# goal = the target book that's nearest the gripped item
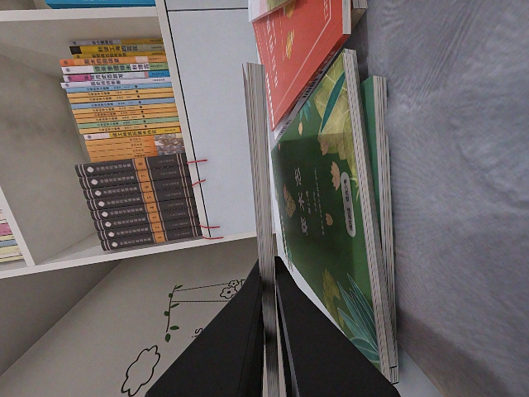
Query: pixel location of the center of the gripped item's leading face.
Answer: [271, 211]
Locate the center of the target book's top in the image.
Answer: [297, 207]
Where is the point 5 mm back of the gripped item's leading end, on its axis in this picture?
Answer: [266, 211]
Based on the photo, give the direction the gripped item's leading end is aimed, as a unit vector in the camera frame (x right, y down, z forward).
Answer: [1.00, -0.05, -0.03]
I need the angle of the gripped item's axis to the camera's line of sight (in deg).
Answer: 90°
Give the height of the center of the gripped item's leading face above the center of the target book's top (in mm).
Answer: 29.6 mm
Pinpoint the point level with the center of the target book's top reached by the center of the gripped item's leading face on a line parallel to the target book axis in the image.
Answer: [299, 206]
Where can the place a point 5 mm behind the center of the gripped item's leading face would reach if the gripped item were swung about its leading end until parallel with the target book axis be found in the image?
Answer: [266, 211]
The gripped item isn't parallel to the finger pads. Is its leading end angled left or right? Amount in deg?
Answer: Unclear from this view: somewhere between 70° right and 99° right. I'd look again from closer, or from another side.
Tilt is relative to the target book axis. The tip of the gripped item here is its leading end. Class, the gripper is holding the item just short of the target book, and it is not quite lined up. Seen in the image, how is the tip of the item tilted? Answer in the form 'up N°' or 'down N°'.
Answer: down 6°
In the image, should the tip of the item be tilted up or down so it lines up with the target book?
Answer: up
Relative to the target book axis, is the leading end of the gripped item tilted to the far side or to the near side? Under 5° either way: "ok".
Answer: Near side
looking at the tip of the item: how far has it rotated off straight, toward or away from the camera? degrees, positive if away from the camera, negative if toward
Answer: -8°
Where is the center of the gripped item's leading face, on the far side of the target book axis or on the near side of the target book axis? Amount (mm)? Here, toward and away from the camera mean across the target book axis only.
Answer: Can't tell exactly from this view: somewhere between 18.0 mm to the near side and 1.0 mm to the near side. I'd look again from closer, or from another side.
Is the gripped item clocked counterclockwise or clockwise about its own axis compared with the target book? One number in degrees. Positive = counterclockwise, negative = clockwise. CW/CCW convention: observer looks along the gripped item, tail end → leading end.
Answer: -8
